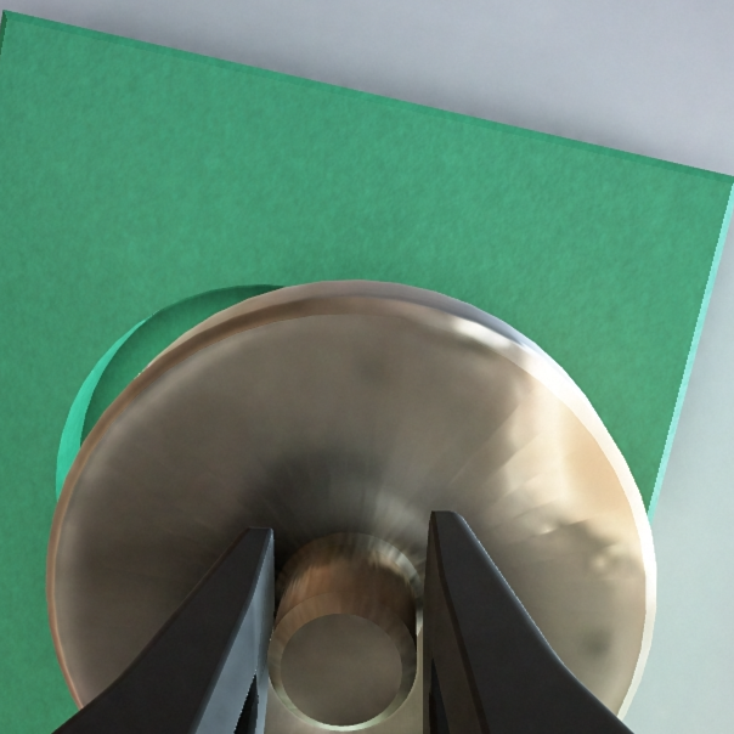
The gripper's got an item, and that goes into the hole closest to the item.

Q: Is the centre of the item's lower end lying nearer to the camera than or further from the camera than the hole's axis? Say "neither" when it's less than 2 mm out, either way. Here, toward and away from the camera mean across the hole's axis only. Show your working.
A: Leading end at (355, 550), hole at (262, 490)
Gap along the axis ≈ 45.6 mm
Pushed straight in, it lands at (365, 449)
Its miss has a component of 65.2 px nearer to the camera
Scale that way ≈ 5.75 px/mm
Offset = 65.2 / 5.75 = 11.3 mm
=> Nearer
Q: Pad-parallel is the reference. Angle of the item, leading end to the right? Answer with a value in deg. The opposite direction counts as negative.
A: +1
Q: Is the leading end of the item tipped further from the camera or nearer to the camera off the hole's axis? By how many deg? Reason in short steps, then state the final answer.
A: Leading end at (355, 550)
20 mm back along its center line: (345, 631)
If it were straight, that would be at (348, 620)
The difference has a component of 11.2 px further from the camera
At about 9.11 px/mm, that's 11.2 / 9.11 = 1.2 mm
Its rear end leans asin(1.2 / 20) = 3° that way, so its leading end points nearer to the camera
=> 3° nearer
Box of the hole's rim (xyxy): [57, 285, 469, 687]
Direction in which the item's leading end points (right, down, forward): [0.02, -0.16, 0.99]
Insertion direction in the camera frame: [0.01, -0.10, 1.00]
